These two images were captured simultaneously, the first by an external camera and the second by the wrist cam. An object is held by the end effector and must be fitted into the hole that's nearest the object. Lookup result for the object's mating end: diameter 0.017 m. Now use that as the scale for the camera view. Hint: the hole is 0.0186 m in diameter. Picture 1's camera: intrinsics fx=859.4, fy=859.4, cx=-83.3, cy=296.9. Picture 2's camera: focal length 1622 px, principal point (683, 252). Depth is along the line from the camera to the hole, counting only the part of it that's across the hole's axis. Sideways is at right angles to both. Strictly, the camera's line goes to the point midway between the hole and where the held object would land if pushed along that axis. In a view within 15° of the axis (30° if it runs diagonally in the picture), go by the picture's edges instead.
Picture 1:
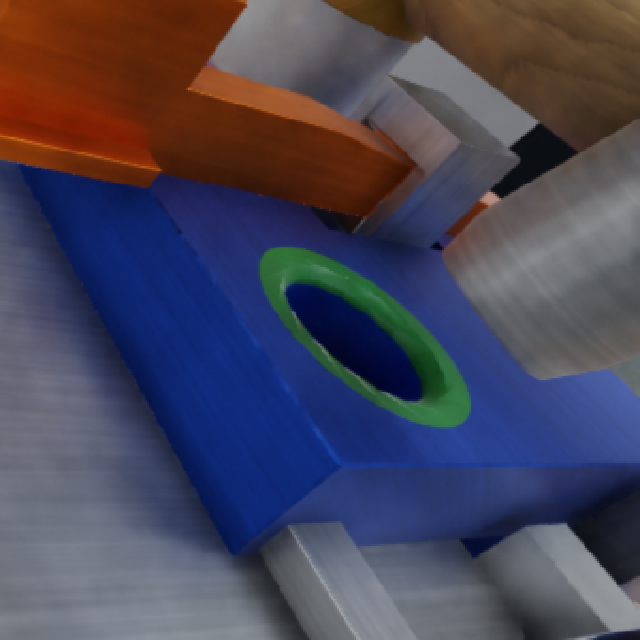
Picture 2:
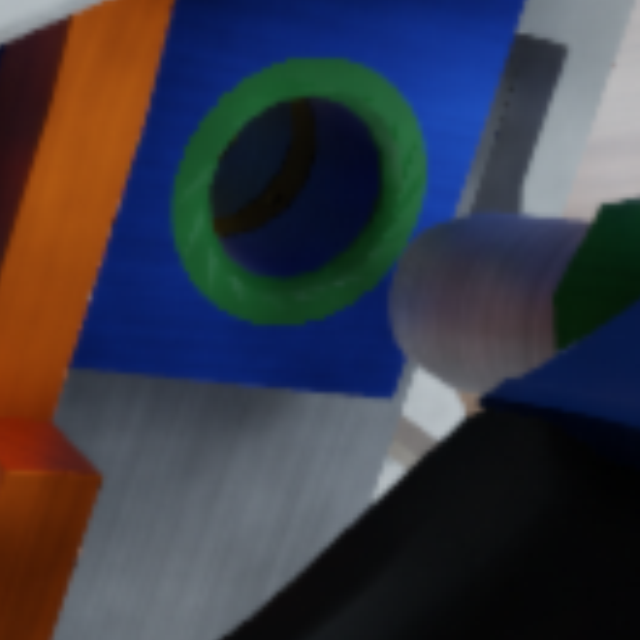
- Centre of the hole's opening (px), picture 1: (362, 329)
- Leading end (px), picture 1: (489, 314)
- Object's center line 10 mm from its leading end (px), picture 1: (604, 254)
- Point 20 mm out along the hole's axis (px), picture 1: (507, 194)
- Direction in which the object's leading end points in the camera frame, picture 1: [-0.65, 0.53, 0.54]
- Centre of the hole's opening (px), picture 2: (305, 194)
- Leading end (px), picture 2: (443, 297)
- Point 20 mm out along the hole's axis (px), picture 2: (417, 262)
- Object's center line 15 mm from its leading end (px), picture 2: (562, 313)
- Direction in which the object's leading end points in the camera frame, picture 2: [-0.80, -0.08, 0.59]
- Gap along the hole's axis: 12.6 mm
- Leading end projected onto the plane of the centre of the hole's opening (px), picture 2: (374, 254)
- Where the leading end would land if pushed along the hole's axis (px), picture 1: (390, 397)
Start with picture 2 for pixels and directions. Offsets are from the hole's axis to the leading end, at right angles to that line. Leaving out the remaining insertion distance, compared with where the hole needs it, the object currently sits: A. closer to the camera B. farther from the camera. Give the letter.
B
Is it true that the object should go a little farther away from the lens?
No
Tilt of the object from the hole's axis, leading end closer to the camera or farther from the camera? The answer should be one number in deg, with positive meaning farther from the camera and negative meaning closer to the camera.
-3
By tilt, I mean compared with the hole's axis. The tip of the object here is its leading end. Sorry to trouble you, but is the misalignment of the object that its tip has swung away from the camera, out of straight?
No
